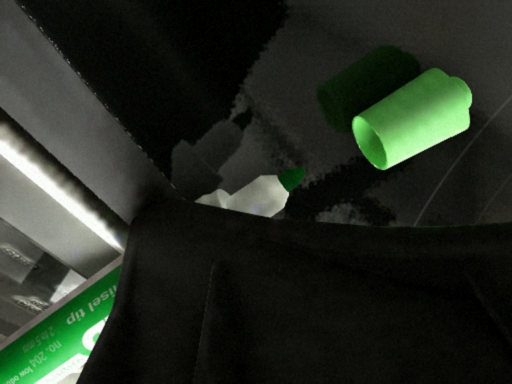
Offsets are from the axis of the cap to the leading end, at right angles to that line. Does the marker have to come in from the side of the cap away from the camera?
No
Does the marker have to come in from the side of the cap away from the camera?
No
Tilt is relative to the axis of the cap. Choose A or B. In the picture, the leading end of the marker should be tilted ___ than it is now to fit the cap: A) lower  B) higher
A
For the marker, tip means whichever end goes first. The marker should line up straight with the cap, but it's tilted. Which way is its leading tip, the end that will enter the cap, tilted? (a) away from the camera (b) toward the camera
b
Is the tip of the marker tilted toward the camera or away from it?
toward
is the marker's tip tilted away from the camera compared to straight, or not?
no
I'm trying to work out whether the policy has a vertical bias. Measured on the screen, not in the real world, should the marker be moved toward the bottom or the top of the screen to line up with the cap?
Bottom
